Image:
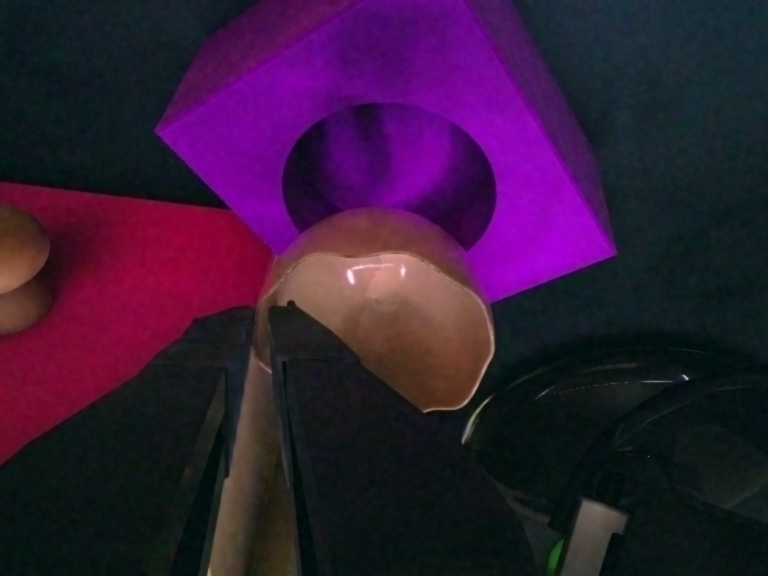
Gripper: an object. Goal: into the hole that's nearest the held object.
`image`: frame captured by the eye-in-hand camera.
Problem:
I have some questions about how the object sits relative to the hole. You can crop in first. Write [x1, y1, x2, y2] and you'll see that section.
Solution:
[170, 90, 610, 530]
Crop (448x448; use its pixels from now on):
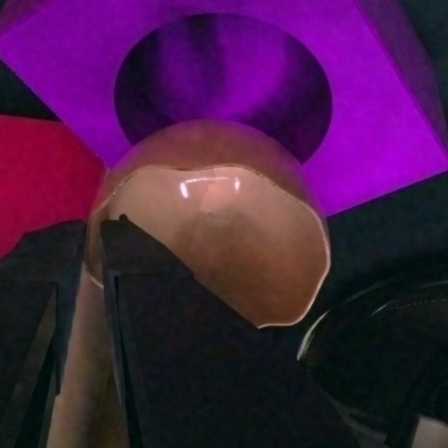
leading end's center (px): (217, 164)
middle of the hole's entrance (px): (222, 109)
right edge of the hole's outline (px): (330, 122)
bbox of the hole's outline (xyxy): [114, 13, 332, 188]
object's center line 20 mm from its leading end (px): (209, 227)
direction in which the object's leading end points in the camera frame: [0.07, -0.64, 0.76]
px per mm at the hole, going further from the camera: 3.9
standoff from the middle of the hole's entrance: 4 mm
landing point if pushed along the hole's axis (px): (218, 151)
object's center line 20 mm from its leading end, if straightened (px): (209, 233)
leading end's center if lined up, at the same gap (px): (220, 122)

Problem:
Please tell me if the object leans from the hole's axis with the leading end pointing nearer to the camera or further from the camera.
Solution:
further

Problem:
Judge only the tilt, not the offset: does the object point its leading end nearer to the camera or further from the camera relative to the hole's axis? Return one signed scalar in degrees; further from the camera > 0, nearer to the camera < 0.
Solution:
5

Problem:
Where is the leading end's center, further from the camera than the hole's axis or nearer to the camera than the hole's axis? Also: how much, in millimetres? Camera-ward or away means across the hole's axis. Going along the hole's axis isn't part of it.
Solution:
further, 11 mm

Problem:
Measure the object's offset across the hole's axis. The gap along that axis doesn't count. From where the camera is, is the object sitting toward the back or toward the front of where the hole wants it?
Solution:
back
